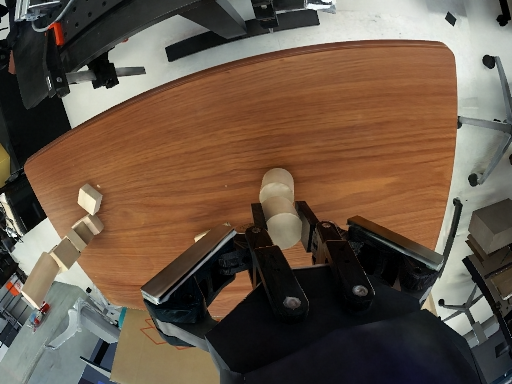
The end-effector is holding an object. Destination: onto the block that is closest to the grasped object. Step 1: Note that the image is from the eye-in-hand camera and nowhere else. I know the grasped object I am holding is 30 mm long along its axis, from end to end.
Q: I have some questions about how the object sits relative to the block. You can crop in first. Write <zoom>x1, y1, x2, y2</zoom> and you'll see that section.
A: <zoom>230, 150, 330, 250</zoom>
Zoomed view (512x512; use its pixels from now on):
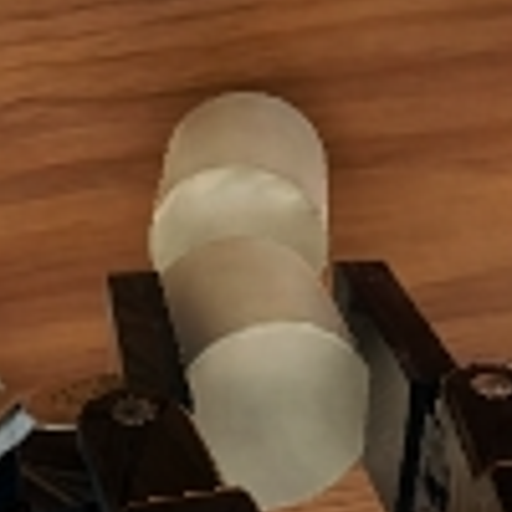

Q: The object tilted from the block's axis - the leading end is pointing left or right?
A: left

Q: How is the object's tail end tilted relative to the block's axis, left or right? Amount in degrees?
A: right, 11°

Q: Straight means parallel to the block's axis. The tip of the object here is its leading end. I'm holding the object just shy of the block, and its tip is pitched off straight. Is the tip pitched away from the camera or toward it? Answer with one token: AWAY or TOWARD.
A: AWAY

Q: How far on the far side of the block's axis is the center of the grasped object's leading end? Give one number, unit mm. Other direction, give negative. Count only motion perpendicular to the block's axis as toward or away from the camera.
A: 5

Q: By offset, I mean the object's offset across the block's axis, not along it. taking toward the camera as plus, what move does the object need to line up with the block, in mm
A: +5 mm

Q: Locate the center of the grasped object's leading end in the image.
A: (234, 322)

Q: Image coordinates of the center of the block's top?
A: (238, 247)

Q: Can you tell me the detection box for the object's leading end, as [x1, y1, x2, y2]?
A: [140, 235, 326, 403]

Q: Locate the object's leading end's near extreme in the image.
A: (237, 233)

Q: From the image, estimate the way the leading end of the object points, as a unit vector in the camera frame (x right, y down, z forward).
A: [-0.09, -0.34, 0.93]

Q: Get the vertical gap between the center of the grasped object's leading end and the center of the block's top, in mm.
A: 13 mm

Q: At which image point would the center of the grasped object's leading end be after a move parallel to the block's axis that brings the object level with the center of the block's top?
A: (237, 275)

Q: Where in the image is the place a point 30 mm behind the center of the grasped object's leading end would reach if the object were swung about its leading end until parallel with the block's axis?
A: (225, 450)
